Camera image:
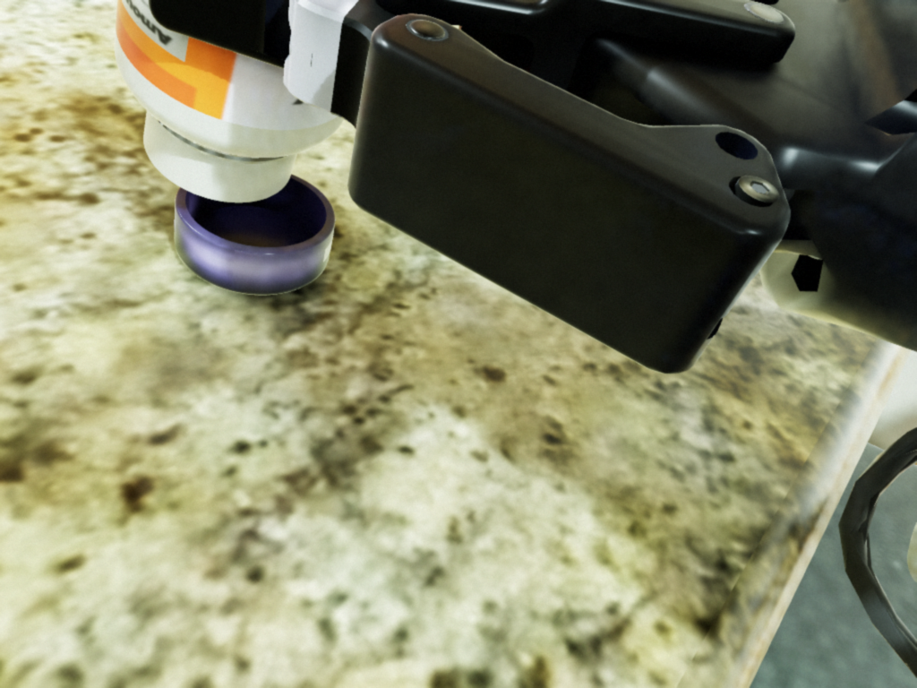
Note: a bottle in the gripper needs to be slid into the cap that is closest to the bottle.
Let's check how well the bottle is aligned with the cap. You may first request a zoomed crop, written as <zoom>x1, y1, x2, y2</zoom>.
<zoom>30, 0, 410, 380</zoom>
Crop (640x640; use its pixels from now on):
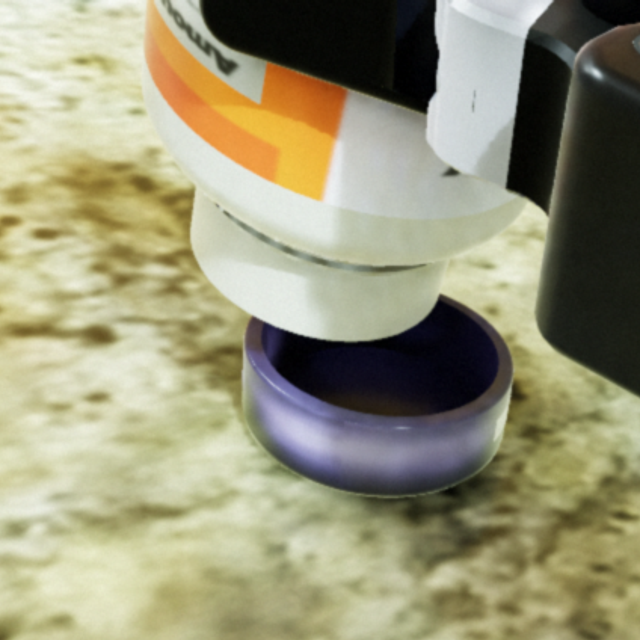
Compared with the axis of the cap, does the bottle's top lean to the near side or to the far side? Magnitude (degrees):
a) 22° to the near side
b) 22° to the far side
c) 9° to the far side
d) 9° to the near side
d
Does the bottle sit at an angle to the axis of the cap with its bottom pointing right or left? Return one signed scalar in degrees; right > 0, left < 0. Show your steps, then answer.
Bottom at (320, 254)
20 mm back along its center line: (345, 139)
If it were straight, that would be at (328, 122)
The difference has a component of 19.0 px right
At about 7.92 px/mm, that's 19.0 / 7.92 = 2.4 mm
Its top leans asin(2.4 / 20) = 7° that way, so its bottom points left
=> -7
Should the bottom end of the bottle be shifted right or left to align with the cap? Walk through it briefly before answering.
Bottom at (320, 254), cap at (383, 346)
Gap along the axis ≈ 13.9 mm
Pushed straight in, it lands at (315, 336)
Its miss has a component of 68.5 px left
Scale that way ≈ 6.91 px/mm
Offset = 68.5 / 6.91 = 9.9 mm
=> Right
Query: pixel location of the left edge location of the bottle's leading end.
(191, 224)
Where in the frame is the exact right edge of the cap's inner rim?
(499, 361)
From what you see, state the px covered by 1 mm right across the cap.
6.8
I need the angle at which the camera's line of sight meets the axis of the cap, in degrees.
56°
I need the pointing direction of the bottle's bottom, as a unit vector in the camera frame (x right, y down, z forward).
[-0.38, 0.59, 0.71]
